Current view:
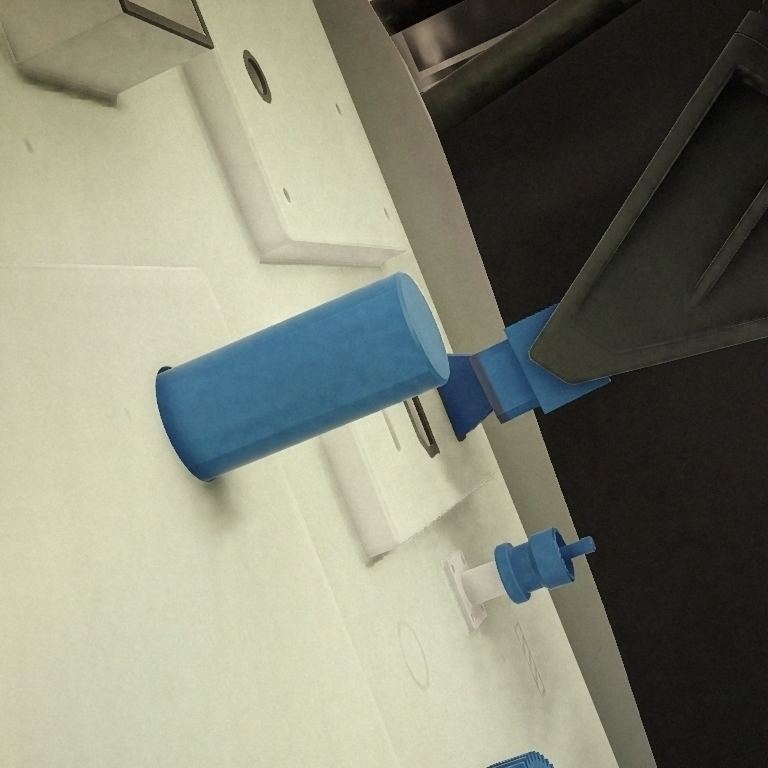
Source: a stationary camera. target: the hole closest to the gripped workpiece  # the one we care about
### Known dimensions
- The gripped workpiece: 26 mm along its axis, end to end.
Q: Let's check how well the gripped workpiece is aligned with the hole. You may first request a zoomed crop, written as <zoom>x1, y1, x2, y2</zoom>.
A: <zoom>400, 300, 640, 540</zoom>
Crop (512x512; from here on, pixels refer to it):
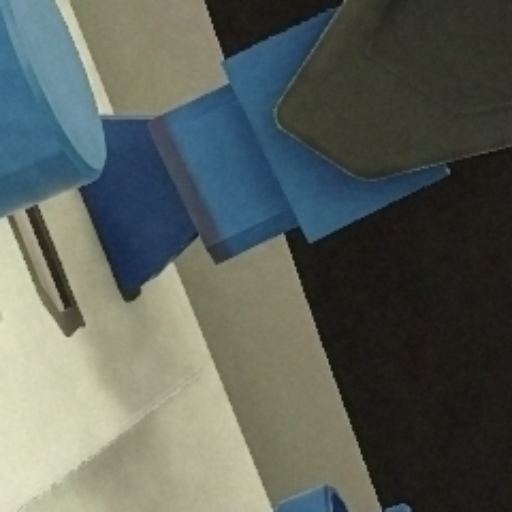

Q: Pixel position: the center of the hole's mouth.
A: (31, 231)

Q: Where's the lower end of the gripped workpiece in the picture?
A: (183, 193)

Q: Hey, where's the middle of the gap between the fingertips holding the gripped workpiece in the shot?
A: (326, 149)

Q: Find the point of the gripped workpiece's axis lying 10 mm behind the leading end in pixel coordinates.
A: (266, 152)

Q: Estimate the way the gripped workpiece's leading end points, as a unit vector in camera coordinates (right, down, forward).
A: [-0.88, 0.44, 0.16]

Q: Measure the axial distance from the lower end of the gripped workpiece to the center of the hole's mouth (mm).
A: 17.1

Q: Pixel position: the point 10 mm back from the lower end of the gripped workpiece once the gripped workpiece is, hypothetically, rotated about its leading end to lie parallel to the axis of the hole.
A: (269, 159)

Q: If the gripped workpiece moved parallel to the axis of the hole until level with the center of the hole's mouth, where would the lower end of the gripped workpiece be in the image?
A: (38, 250)

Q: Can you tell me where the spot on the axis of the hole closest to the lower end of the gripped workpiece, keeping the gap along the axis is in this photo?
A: (176, 174)

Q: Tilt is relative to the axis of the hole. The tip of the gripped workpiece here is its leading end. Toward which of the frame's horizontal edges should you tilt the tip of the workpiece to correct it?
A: Toward the top edge

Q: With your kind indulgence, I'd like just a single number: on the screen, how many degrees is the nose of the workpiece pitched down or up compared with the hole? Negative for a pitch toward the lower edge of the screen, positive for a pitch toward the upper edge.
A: -4°

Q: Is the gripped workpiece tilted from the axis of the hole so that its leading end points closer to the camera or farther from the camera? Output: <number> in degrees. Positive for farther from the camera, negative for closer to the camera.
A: -5

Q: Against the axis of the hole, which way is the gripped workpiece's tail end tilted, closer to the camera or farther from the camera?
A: Farther
